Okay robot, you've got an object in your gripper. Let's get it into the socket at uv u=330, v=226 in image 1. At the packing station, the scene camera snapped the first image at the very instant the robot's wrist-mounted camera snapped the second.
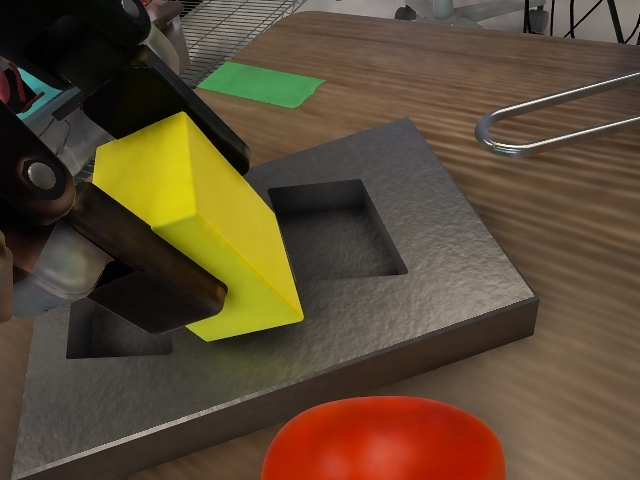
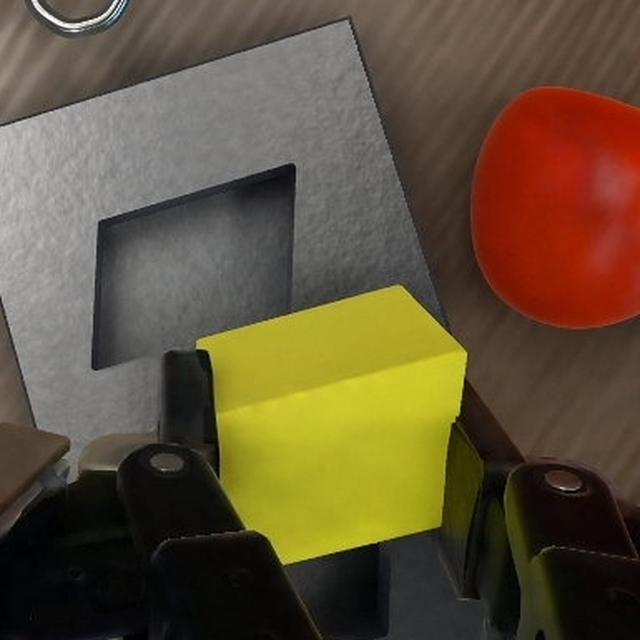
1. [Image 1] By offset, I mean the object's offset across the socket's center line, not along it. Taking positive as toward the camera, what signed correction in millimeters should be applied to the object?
-10.9 mm

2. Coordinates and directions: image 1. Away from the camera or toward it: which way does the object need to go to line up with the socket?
away

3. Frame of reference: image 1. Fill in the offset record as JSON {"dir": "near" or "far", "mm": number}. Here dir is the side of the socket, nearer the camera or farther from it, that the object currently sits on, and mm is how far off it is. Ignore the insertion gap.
{"dir": "near", "mm": 10.9}

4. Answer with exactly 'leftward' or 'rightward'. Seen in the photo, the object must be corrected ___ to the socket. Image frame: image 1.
rightward

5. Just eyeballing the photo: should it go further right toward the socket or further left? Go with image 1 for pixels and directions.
It should go further right.

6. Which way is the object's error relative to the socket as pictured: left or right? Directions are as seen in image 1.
Left

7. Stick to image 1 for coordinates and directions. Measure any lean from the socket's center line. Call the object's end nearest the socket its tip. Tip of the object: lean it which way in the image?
Left

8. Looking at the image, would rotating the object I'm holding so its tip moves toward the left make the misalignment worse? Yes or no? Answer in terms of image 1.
No

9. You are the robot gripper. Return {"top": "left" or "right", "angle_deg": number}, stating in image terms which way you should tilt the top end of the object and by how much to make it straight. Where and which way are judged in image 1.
{"top": "right", "angle_deg": 17}
